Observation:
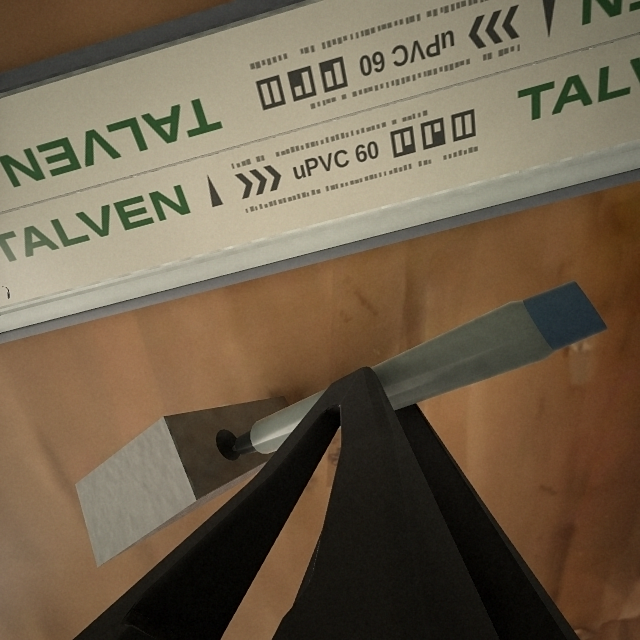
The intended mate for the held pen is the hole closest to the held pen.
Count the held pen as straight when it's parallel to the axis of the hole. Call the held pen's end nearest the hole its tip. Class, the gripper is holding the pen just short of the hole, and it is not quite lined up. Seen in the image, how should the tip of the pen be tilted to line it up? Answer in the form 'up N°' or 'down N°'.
down 7°
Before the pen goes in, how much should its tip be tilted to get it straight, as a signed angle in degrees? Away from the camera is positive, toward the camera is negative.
-24°
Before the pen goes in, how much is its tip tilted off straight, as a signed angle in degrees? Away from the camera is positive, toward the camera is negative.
+24°
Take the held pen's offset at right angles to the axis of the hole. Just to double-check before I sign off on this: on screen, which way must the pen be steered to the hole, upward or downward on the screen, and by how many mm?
Upward, 3 mm
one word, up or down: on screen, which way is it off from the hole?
down
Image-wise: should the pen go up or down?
Up
